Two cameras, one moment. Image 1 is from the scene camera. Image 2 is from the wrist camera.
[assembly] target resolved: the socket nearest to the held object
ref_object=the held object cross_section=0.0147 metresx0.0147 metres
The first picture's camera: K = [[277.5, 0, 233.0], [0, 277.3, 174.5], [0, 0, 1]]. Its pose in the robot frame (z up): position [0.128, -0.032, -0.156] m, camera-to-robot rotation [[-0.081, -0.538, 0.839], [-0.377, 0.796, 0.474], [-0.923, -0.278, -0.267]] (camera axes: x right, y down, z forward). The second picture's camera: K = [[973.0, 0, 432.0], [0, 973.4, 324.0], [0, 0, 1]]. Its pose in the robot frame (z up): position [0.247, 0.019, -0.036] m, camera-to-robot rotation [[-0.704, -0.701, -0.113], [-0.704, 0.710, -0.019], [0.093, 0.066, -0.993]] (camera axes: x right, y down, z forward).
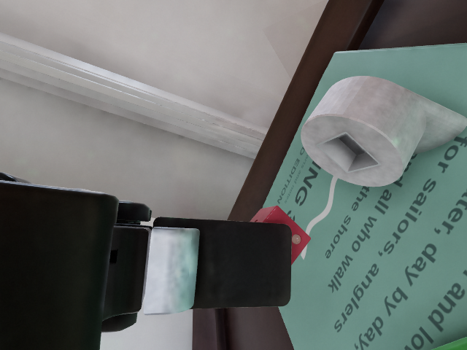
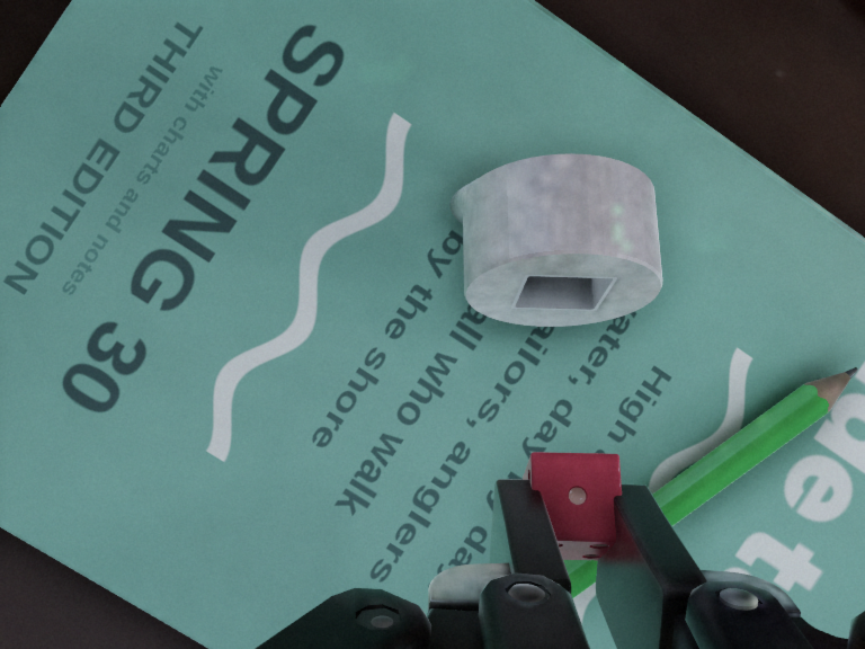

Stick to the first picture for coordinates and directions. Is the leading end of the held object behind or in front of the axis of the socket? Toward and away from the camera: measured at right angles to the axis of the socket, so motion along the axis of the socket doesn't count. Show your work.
The first picture: leading end at (284, 222), socket at (346, 154)
The second picture: leading end at (568, 465), socket at (562, 293)
Let g be the gap along the axis, d the offset away from the first picture's camera, and s the offset to the right in the first picture
s ≈ -5.3 mm
In the first picture it looks 27.9 mm out along the axis: 0.83 g + 0.56 d + 0.02 s = 27.9
In the second picture it looks -0.4 mm across the axis (right is positive): -0.98 d + 0.2 s = -0.4
Solving: g = 34.2 mm, d = -0.7 mm
Answer: in front

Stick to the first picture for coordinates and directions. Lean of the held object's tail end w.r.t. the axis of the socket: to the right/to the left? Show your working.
Leading end at (284, 222)
10 mm back along its center line: (265, 245)
If it were straight, that would be at (268, 247)
The difference has a component of 3.1 px to the left
At about 3.28 px/mm, that's 3.1 / 3.28 = 0.9 mm
Its tail end leans asin(0.9 / 10) = 5° that way, so its leading end points to the right
Answer: left

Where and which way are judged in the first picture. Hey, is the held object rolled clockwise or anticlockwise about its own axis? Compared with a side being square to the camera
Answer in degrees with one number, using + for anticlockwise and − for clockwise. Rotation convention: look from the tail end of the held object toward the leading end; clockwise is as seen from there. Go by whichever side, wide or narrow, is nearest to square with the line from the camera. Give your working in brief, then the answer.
Across its leading end, its midline runs from (268, 206) to (300, 237)
Square to the camera, that would run from (266, 207) to (303, 237)
So it's rolled about 18° clockwise
Answer: -18
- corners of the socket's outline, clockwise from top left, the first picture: (317, 145), (346, 133), (379, 164), (346, 171)
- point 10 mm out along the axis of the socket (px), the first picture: (333, 175)
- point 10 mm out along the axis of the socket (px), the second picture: (564, 343)
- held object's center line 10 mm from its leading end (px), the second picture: (571, 522)
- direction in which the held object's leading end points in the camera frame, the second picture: [0.02, -0.90, 0.43]
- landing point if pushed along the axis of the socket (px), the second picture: (559, 282)
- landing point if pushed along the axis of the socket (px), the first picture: (333, 146)

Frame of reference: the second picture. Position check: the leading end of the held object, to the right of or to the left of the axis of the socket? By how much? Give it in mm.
left, 0.4 mm
